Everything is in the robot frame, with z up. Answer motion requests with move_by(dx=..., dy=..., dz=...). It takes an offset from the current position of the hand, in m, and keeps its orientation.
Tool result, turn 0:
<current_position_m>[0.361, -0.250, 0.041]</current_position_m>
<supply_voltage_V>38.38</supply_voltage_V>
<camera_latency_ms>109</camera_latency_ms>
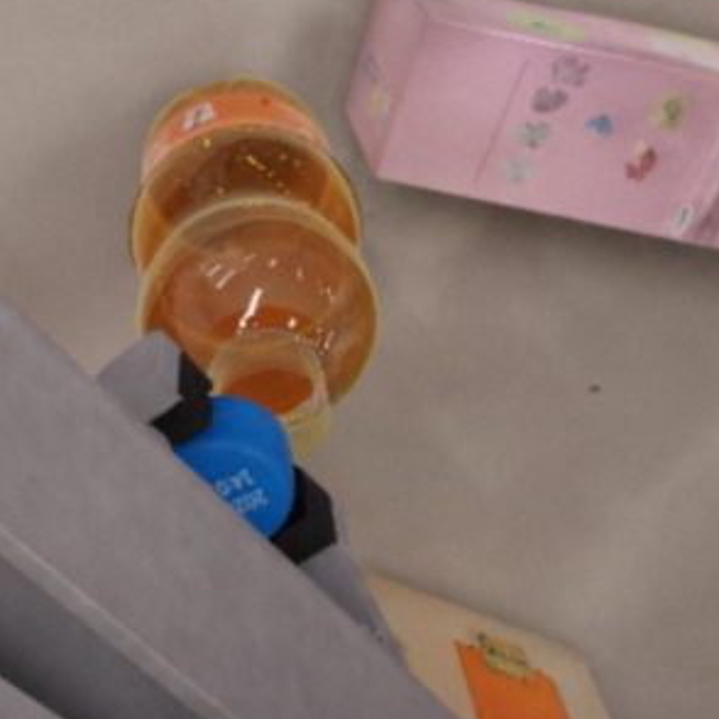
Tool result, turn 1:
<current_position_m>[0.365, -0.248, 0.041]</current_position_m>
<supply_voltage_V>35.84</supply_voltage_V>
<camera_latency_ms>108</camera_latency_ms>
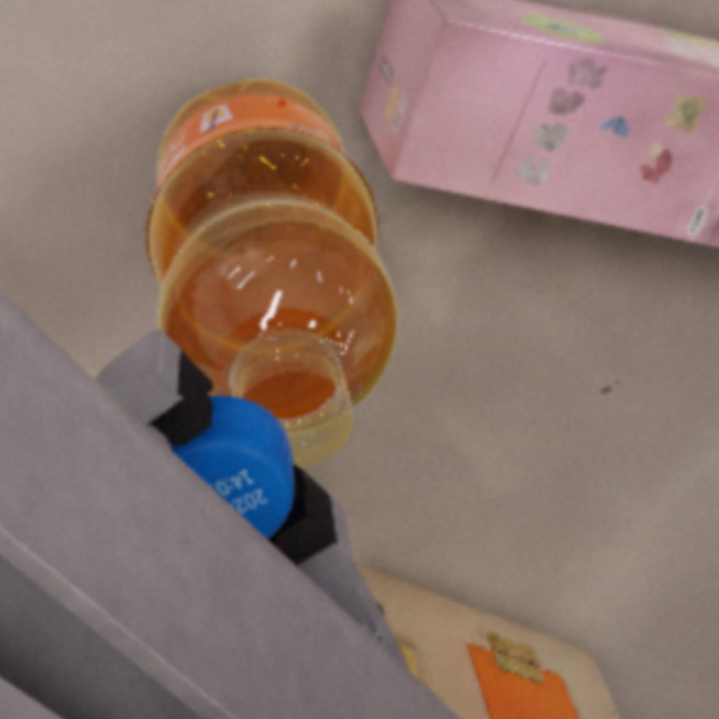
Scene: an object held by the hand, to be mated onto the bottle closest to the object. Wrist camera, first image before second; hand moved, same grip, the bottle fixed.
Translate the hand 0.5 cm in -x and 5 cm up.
move_by(dx=-0.005, dy=0.000, dz=0.050)

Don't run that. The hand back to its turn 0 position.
move_by(dx=-0.004, dy=-0.002, dz=0.000)

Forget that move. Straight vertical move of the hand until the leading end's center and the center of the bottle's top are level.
move_by(dx=0.000, dy=0.000, dz=-0.021)
